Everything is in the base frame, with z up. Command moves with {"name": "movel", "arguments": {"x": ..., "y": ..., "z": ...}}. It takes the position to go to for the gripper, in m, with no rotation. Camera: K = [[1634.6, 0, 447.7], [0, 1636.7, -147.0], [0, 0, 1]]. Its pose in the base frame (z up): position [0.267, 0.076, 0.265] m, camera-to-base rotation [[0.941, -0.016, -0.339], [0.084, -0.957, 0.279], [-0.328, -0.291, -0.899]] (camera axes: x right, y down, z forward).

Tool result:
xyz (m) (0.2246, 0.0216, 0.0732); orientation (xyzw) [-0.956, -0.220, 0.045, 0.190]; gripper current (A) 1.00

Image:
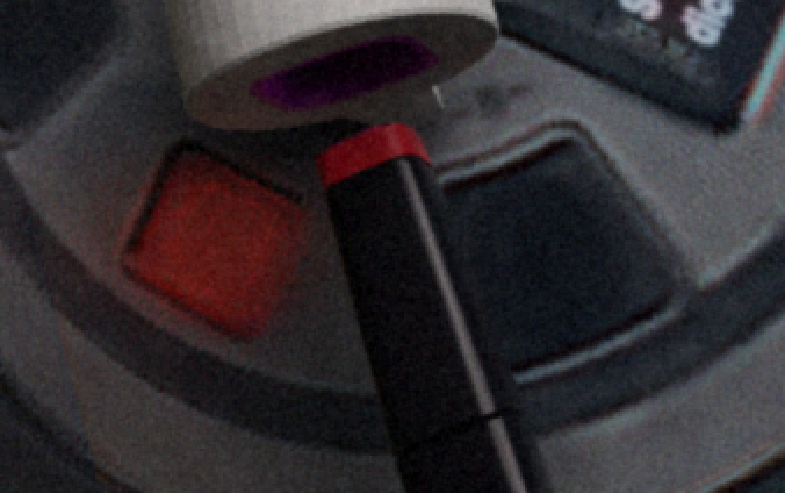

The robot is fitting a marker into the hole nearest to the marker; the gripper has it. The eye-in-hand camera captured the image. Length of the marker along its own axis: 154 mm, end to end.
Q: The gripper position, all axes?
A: (0.2246, 0.0216, 0.0732)

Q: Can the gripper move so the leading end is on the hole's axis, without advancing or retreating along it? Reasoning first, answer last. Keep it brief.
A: Now at (0.2246, 0.0216, 0.0732)
Move by (0.0023, 0.0009, 0.0082)
x: 0.2246 + 0.0023 = 0.2269
y: 0.0216 + 0.0009 = 0.0225
z: 0.0732 + 0.0082 = 0.0814
Final answer: {"name": "movel", "arguments": {"x": 0.2269, "y": 0.0225, "z": 0.0814}}
